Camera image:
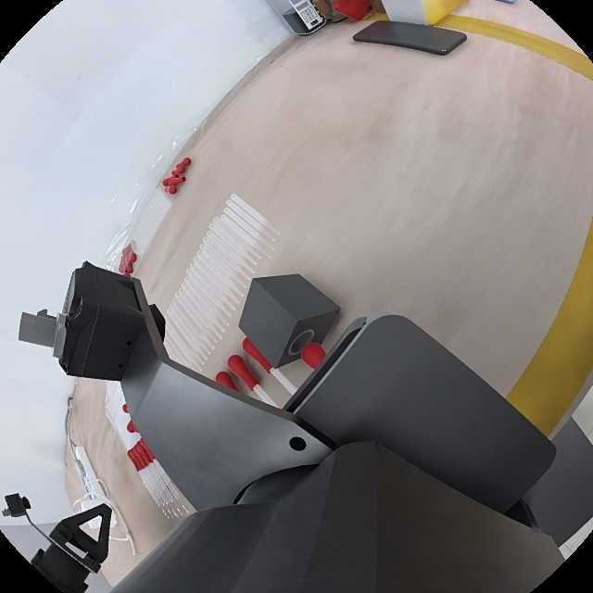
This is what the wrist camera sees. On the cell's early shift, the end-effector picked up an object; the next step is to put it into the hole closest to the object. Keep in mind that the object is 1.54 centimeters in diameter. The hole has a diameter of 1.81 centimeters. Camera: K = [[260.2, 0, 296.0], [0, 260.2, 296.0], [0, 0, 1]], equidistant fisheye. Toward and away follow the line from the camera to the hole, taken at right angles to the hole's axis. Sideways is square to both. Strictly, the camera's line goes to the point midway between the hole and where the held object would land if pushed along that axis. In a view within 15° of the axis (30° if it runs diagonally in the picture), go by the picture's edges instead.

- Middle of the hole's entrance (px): (301, 342)
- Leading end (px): (305, 346)
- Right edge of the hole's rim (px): (311, 332)
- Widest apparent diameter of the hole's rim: 28 px
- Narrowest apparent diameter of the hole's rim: 11 px
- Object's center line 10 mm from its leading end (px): (314, 356)
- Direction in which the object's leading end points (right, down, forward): [-0.60, -0.53, 0.60]
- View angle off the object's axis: 62 degrees
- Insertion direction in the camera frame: [-0.64, -0.57, 0.51]
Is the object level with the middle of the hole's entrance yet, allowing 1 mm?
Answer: Yes
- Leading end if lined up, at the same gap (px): (302, 343)
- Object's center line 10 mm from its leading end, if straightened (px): (315, 356)
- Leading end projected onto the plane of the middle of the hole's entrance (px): (304, 345)
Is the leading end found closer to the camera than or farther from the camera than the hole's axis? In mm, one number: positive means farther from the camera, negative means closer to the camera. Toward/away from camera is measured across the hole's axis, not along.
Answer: +7.3
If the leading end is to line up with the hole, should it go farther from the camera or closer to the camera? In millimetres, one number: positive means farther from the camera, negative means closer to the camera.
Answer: -7.3
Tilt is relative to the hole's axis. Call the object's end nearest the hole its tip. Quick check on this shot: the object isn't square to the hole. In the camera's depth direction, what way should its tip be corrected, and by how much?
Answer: Toward the camera, 6°
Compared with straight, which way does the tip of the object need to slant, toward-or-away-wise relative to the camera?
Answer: Toward the camera
